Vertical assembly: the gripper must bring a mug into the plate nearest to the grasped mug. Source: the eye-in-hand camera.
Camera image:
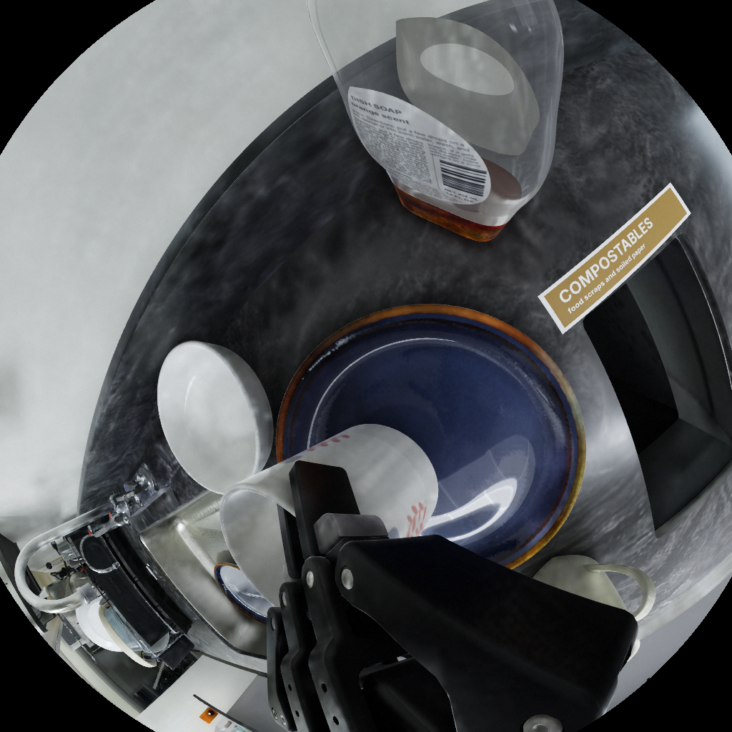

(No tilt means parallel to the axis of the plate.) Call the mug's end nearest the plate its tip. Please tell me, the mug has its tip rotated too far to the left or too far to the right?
Too far to the right.
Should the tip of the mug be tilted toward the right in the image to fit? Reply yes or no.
no
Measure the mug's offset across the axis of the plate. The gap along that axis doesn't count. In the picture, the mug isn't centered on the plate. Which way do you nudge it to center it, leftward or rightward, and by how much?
Rightward, 25 mm
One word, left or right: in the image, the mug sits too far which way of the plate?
left
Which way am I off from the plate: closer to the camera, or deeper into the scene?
Deeper into the scene.
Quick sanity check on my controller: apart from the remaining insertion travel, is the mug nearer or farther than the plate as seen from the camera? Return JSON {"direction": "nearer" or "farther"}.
{"direction": "farther"}
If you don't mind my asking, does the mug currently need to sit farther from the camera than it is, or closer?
closer
